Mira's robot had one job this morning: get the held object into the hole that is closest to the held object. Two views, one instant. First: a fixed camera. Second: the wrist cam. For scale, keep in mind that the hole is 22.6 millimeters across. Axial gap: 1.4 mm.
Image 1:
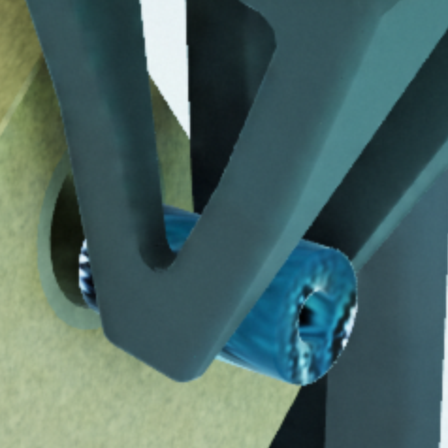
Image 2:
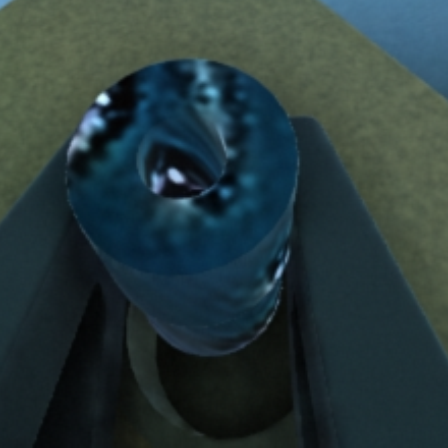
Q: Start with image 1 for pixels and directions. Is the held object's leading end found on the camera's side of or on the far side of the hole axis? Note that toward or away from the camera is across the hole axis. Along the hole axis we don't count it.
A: Far side

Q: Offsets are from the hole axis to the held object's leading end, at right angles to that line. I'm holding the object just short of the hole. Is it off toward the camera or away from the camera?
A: It's off away from the camera.

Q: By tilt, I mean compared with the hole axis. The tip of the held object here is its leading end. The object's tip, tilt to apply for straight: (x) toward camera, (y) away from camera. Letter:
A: x

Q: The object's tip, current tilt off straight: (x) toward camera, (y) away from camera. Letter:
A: y

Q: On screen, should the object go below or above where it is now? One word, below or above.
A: above

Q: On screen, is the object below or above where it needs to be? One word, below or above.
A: below
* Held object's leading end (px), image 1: (117, 254)
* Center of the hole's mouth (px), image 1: (102, 223)
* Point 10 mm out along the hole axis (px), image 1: (164, 236)
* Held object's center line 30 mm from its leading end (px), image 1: (299, 312)
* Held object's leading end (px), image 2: (211, 278)
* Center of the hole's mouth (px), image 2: (224, 320)
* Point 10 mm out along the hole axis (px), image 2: (213, 303)
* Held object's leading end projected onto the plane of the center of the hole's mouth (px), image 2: (212, 281)
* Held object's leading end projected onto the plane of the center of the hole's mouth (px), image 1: (108, 252)

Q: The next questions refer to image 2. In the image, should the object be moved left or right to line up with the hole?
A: Right

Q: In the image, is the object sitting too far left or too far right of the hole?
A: Left
